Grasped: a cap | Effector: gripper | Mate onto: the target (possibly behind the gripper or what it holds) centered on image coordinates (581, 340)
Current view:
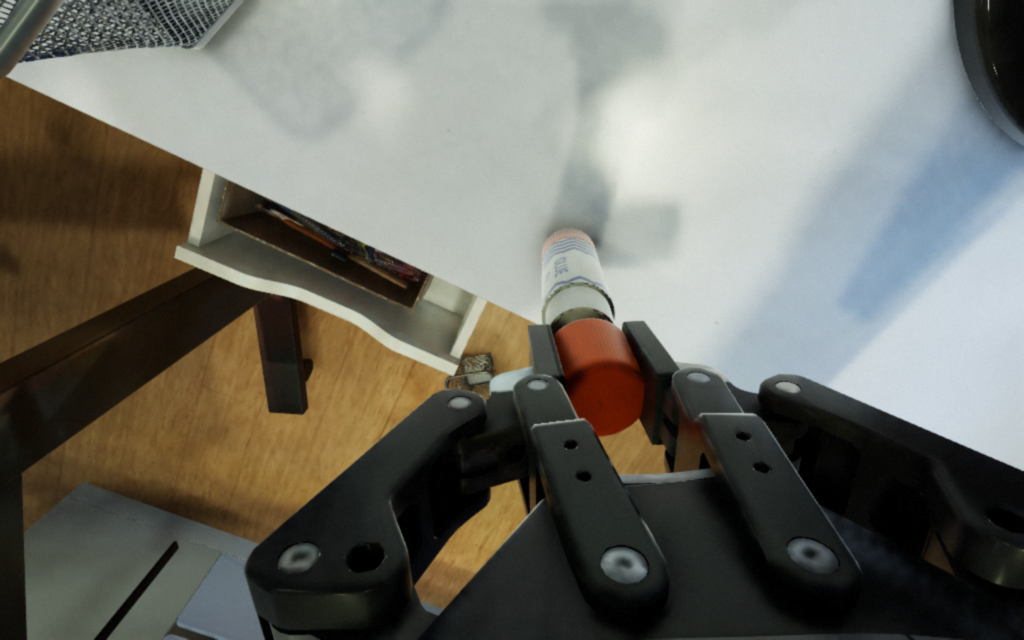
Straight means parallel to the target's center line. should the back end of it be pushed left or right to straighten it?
left
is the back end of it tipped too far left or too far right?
right
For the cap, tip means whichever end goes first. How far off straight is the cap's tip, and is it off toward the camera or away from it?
6.1°, toward the camera
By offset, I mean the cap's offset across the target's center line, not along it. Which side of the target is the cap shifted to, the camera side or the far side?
The far side, 2.4 mm.
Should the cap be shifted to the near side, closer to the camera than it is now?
Yes
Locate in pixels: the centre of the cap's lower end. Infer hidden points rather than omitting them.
(587, 355)
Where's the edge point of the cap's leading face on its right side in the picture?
(628, 346)
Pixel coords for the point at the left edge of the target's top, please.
(546, 345)
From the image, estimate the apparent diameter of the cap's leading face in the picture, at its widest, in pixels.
85
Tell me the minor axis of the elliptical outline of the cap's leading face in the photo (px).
70
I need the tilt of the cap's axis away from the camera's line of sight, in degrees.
34.4
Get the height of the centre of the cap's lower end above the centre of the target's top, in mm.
6.4
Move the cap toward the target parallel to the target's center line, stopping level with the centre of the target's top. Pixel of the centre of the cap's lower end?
(585, 346)
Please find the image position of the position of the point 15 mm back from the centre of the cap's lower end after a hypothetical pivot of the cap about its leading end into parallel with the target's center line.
(591, 378)
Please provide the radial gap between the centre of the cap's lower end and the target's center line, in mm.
2.6
